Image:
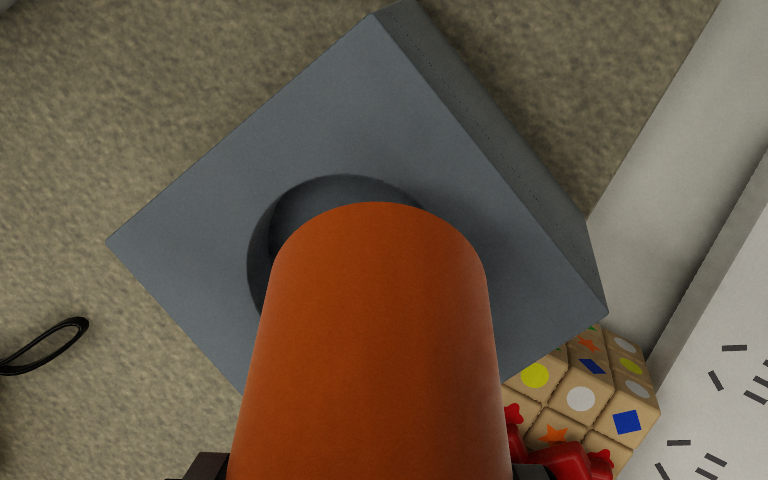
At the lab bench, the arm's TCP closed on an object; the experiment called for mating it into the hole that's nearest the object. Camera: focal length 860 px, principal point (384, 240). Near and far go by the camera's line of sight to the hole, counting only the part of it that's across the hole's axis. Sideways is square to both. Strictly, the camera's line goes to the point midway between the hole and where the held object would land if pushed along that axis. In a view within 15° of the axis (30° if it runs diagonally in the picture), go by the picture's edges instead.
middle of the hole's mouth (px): (348, 277)
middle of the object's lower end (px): (378, 293)
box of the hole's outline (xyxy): [247, 176, 453, 370]
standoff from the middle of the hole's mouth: 21.3 mm
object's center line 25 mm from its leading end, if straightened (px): (359, 340)
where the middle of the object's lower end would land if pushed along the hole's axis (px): (390, 260)

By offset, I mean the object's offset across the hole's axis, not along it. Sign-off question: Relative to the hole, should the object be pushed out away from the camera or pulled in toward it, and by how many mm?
Out away from the camera, 8.6 mm

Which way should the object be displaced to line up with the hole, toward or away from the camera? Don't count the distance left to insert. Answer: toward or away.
away

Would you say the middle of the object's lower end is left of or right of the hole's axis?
right

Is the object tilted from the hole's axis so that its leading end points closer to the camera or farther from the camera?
closer

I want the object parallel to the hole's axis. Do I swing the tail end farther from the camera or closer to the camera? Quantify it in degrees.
11.0 degrees closer

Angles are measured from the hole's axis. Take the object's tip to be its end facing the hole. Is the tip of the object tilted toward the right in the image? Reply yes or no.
no

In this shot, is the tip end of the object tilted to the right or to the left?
It's tilted to the left.
